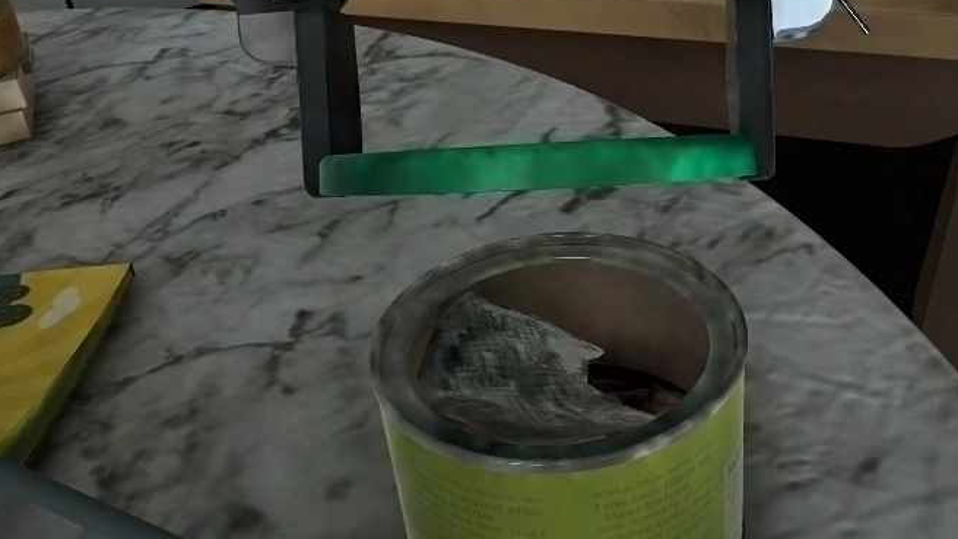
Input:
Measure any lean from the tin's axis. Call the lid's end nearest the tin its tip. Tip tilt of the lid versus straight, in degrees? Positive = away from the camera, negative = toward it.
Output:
-27°

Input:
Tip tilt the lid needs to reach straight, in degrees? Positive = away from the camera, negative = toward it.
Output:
+27°

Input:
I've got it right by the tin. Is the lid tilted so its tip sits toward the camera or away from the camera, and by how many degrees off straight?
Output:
Tip toward the camera, 27°

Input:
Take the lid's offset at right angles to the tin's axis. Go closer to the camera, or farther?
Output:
Farther.

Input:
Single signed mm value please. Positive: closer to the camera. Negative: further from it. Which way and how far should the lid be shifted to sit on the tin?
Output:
-3.9

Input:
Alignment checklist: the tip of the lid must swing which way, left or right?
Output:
right
